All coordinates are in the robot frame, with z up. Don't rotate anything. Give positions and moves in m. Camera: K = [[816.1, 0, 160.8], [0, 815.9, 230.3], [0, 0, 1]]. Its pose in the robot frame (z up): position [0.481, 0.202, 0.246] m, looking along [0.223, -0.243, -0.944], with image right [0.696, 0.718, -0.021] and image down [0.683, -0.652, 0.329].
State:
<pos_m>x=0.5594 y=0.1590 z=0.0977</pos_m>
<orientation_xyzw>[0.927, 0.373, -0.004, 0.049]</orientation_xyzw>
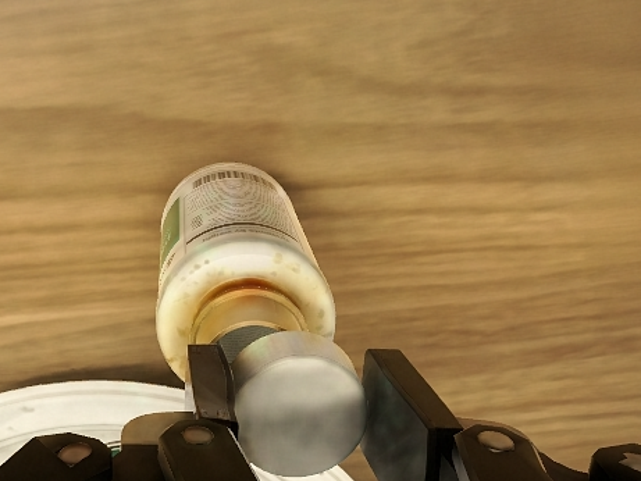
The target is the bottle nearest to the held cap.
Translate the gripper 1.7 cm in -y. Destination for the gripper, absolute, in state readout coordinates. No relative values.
x=0.5594 y=0.1420 z=0.0977
